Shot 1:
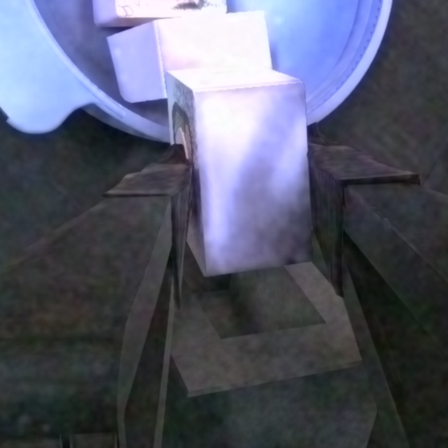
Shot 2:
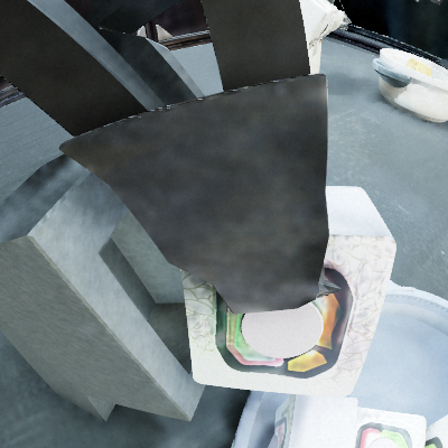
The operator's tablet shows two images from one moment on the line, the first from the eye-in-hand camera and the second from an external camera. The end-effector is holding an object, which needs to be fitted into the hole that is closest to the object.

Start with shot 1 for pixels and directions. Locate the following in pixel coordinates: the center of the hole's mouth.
[233, 269]
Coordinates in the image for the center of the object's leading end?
[237, 239]
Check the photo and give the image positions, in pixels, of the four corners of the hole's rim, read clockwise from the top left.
[152, 223], [244, 216], [328, 322], [218, 339]
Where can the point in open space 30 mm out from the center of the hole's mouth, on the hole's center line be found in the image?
[258, 148]
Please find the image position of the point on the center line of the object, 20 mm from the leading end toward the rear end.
[232, 151]
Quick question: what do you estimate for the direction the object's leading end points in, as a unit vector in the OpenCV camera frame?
[0.06, 0.99, 0.12]
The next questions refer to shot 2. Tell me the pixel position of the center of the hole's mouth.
[172, 283]
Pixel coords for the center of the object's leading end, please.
[198, 288]
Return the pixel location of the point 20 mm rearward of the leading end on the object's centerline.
[289, 293]
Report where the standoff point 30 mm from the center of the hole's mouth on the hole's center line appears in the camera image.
[302, 274]
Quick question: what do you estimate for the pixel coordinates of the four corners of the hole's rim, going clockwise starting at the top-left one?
[150, 179], [218, 300], [188, 376], [96, 254]
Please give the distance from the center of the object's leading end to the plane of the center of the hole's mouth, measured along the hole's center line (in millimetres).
6.4
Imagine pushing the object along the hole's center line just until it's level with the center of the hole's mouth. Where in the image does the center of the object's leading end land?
[174, 289]
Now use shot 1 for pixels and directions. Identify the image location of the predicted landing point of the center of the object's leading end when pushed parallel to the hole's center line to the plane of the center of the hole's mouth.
[232, 264]
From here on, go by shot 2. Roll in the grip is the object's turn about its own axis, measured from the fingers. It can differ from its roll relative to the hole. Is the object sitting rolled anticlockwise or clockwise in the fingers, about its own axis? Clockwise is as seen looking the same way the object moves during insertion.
Anticlockwise
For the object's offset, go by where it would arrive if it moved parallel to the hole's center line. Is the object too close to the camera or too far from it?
Too far
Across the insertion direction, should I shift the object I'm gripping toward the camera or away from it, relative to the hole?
I should shift it toward the camera.
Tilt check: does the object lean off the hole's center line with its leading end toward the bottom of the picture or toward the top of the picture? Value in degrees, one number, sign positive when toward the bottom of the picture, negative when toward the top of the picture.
-6
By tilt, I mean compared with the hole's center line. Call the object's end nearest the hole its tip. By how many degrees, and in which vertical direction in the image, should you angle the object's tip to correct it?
6° down
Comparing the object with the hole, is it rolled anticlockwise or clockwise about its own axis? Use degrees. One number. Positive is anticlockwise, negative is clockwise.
-12
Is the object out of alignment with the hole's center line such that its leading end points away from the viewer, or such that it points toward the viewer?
Toward
